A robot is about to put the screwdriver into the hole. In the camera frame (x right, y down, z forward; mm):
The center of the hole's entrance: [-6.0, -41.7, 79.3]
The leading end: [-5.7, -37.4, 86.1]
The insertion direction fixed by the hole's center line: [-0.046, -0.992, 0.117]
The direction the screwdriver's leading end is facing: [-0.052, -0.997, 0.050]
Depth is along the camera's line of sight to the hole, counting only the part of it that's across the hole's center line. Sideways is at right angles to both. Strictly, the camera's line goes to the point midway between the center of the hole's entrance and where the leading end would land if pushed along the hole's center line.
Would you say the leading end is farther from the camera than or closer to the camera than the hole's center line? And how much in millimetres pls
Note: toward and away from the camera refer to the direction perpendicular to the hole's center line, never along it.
Farther, 7 mm

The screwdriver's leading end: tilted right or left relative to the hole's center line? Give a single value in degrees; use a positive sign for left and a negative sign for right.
1

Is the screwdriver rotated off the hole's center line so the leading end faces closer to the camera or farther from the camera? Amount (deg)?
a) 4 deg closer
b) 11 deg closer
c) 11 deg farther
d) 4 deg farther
a

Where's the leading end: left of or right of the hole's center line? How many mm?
Right, 1 mm
